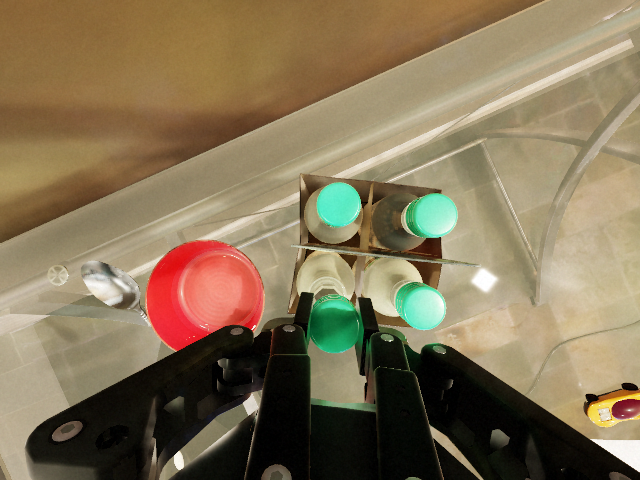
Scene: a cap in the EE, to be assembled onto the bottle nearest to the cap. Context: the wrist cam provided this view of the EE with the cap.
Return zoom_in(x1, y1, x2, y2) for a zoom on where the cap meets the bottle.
zoom_in(270, 270, 380, 380)
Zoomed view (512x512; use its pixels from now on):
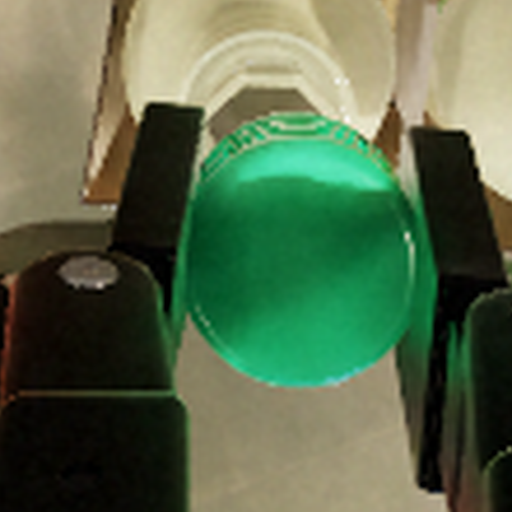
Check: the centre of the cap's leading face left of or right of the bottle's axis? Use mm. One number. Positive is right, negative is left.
2.8
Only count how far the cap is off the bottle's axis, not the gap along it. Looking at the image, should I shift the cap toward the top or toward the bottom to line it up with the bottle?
Shift it toward the top of the image.
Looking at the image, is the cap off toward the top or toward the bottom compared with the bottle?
It's off toward the bottom of the image.
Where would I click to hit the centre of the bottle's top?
[268, 150]
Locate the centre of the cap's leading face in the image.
[295, 222]
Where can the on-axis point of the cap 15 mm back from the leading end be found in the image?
[301, 260]
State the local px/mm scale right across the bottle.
8.0
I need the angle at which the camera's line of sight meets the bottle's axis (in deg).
13°
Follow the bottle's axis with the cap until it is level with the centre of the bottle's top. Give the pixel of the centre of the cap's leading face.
[290, 192]
